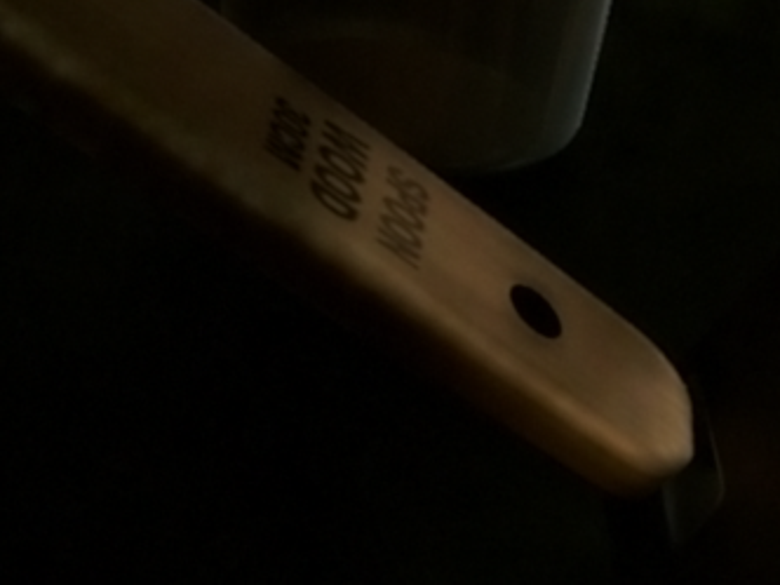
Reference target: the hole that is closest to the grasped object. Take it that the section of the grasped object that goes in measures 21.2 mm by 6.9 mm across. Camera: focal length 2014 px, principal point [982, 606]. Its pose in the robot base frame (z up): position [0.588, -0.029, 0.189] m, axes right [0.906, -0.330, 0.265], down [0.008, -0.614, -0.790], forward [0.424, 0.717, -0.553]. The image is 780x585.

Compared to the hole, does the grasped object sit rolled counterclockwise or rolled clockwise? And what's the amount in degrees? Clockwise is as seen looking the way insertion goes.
8.1° clockwise

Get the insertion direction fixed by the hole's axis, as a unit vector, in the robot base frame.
[0.88, -0.10, -0.47]

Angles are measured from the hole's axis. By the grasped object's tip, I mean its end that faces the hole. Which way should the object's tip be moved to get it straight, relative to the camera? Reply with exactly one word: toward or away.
toward

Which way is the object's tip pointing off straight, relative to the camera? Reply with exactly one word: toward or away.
away

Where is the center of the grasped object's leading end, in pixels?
[675, 451]

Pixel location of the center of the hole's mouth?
[685, 458]

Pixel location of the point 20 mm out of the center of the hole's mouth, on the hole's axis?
[515, 355]

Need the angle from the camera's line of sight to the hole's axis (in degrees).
65.5

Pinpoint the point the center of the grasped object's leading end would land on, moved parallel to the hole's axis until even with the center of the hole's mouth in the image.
[684, 457]
